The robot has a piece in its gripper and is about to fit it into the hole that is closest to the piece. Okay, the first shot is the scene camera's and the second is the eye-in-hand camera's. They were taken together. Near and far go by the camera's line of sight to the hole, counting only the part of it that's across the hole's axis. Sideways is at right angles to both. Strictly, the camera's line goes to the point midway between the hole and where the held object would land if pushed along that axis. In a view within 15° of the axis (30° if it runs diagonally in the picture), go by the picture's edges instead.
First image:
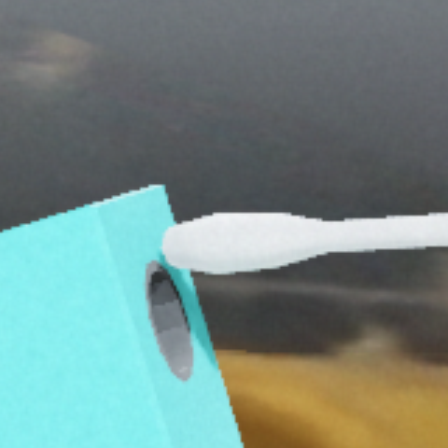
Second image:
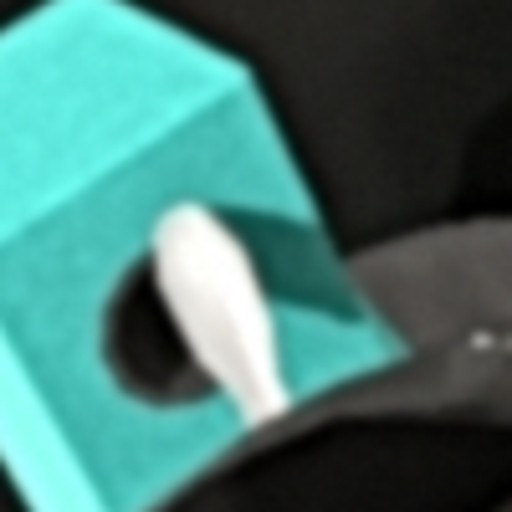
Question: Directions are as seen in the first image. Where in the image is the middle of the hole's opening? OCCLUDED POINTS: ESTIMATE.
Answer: [169, 320]
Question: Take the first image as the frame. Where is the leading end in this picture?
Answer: [161, 247]
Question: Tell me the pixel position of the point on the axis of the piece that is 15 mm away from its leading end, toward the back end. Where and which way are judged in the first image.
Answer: [321, 237]
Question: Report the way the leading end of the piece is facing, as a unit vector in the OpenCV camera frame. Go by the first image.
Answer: [-0.87, -0.01, 0.48]
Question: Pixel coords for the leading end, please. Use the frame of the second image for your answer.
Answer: [179, 219]
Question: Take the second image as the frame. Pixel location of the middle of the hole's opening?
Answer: [182, 322]
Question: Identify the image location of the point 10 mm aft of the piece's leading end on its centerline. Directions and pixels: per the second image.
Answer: [225, 321]
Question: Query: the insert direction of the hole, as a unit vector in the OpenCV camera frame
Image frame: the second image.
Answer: [-0.46, -0.34, 0.82]
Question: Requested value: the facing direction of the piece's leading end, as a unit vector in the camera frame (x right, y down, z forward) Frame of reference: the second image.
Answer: [-0.29, -0.60, 0.74]
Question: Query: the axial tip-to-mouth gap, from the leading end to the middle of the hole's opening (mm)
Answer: 0
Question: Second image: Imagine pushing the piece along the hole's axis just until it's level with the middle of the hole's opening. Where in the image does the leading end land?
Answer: [175, 217]
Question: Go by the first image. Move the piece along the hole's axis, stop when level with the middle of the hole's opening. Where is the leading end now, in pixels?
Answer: [156, 248]
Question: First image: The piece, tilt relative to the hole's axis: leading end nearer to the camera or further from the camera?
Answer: further
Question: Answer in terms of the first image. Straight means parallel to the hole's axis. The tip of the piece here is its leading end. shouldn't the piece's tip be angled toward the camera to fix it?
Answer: yes
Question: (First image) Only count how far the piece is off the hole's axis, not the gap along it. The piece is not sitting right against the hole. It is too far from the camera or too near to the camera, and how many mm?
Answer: Too far from the camera, by 2 mm.
